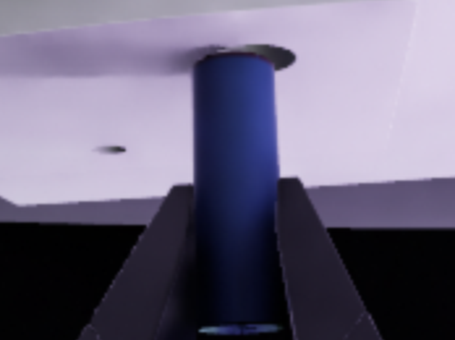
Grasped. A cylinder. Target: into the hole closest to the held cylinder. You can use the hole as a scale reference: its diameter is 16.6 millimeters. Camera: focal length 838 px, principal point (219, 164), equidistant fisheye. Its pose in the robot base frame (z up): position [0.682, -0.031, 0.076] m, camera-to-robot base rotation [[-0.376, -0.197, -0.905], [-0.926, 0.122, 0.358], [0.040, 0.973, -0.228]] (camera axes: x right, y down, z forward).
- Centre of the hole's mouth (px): (252, 61)
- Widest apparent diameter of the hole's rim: 87 px
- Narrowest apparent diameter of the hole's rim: 30 px
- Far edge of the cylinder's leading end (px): (234, 82)
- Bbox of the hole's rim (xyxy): [208, 45, 295, 75]
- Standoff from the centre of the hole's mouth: 1.9 mm
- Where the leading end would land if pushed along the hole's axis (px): (232, 57)

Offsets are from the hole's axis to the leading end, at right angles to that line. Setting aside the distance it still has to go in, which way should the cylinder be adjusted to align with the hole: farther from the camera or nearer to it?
Farther

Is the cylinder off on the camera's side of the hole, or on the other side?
the camera's side

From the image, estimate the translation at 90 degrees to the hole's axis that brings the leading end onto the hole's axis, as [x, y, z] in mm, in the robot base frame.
[-3.7, -2.6, 0.0]

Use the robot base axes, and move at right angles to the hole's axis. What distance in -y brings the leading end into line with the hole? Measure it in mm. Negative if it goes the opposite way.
2.6

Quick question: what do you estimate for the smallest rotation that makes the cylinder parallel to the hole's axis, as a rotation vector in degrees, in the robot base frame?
[-1, -4, 0]

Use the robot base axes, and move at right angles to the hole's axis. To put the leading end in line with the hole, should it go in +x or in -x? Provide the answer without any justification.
-x

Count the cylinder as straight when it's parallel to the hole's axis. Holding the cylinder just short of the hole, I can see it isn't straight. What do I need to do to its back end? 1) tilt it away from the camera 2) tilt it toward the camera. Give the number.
1

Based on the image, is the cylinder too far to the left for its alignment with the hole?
Yes
